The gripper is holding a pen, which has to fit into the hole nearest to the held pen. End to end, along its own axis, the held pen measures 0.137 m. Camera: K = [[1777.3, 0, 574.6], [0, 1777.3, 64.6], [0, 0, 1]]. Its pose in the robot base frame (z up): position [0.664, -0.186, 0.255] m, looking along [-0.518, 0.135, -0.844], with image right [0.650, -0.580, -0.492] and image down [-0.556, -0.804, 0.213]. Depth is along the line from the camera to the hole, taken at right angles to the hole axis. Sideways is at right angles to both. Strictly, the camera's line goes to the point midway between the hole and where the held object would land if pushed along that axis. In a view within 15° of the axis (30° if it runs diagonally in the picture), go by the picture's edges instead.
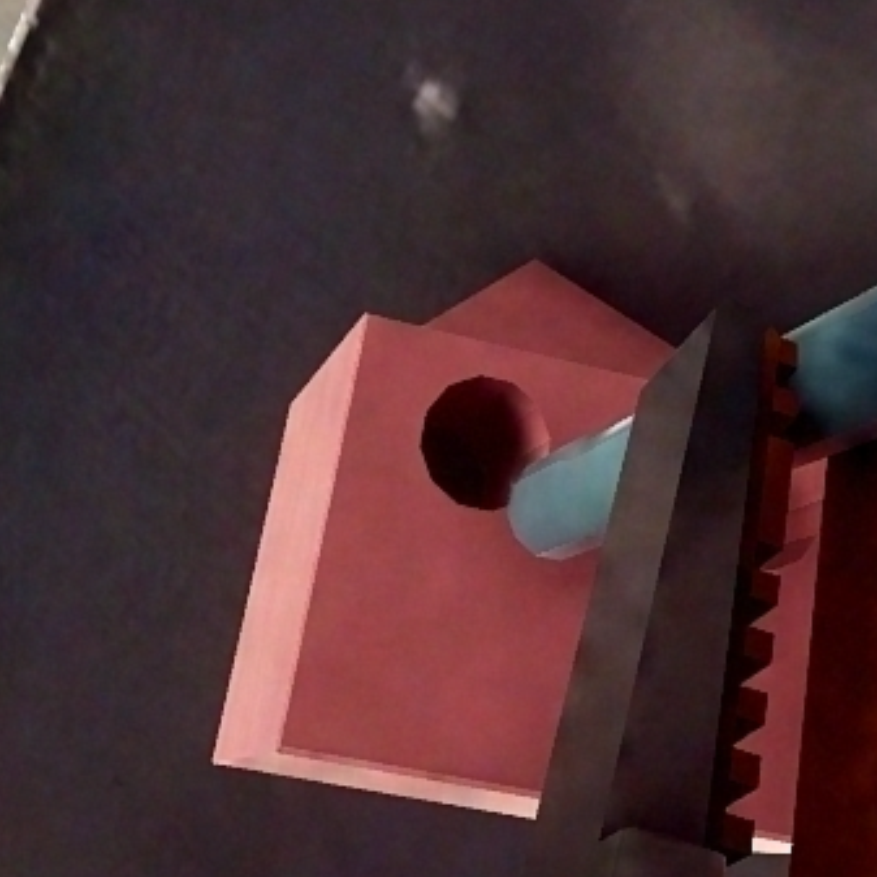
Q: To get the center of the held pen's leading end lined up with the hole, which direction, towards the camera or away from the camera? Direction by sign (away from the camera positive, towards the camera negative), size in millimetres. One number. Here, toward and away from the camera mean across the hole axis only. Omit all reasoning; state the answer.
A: -0.6
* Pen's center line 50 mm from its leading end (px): [720, 434]
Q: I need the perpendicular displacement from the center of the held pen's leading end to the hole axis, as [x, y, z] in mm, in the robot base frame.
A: [0.2, 10.3, -0.4]
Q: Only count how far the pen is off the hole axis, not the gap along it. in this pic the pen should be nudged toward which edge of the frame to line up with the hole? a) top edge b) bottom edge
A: a
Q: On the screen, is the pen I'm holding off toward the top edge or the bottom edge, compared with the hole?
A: bottom
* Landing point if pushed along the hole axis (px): [534, 518]
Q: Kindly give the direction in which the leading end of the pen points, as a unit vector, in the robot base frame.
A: [-0.85, 0.01, -0.52]
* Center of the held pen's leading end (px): [551, 510]
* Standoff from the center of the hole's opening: 6.8 mm
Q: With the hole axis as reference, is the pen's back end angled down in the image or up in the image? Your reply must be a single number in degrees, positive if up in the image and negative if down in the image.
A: -1
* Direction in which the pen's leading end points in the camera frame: [-0.31, 0.35, 0.88]
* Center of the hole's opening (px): [486, 442]
